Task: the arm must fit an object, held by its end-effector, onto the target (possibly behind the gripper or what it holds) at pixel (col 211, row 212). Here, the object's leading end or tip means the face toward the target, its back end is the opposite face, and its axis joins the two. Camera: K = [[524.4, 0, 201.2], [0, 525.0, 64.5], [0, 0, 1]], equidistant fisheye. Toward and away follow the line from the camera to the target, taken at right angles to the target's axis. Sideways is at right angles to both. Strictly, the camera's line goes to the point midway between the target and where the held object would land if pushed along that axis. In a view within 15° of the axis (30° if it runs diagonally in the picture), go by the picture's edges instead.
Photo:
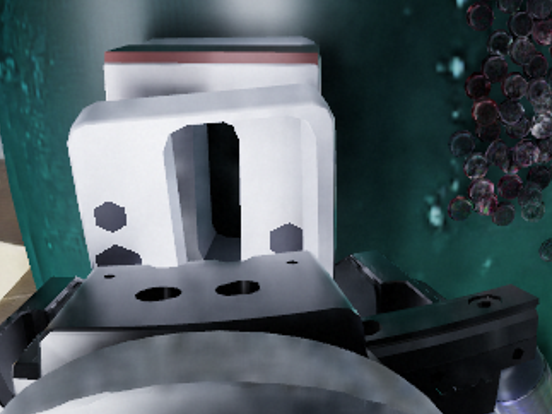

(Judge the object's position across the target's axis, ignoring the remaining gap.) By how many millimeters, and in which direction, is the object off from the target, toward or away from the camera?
5 mm away from the camera
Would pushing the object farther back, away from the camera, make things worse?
Yes
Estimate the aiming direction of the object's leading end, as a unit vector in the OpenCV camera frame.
[0.00, -0.24, 0.97]
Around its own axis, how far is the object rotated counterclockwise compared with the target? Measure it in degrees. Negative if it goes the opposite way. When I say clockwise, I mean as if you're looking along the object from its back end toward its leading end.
2.8
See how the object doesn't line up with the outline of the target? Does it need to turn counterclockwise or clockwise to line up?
clockwise
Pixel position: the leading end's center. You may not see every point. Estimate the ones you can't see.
(214,252)
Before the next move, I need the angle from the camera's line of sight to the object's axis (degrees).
34.4°
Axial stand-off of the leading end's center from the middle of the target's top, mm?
12 mm
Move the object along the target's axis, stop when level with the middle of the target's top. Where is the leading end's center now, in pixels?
(222,233)
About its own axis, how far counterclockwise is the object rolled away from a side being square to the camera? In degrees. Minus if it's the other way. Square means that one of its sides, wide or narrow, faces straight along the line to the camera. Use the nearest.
2.8
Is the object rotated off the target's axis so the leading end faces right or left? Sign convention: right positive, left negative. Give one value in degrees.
-13.7
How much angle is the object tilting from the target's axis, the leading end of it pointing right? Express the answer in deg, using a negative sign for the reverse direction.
-13.7
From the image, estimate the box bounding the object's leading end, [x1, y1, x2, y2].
[76, 81, 321, 370]
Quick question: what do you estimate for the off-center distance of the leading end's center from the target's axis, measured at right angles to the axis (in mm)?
8 mm
